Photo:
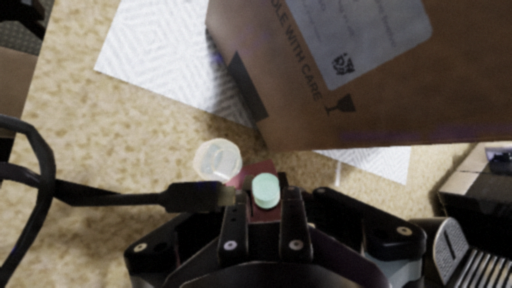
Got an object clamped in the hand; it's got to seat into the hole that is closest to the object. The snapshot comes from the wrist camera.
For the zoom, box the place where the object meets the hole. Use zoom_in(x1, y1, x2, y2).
zoom_in(220, 140, 320, 240)
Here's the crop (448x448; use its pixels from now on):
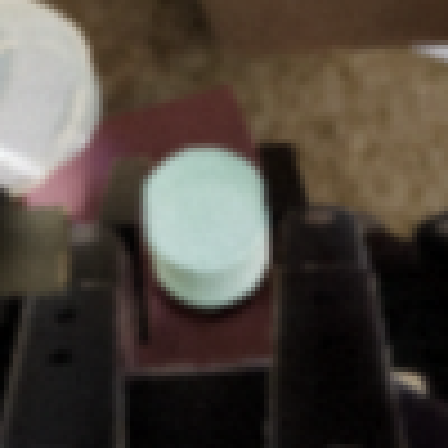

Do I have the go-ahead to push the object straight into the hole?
Not yet. Tilt the object's back end 6 deg to the right and 2 deg toward the viewer, pivoting on its leading end. Shift the object 0.7 mm to the left. Then guide it straight in.
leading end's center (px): [209, 247]
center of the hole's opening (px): [205, 257]
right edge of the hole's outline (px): [267, 264]
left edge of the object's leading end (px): [151, 242]
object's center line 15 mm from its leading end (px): [205, 217]
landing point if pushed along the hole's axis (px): [208, 258]
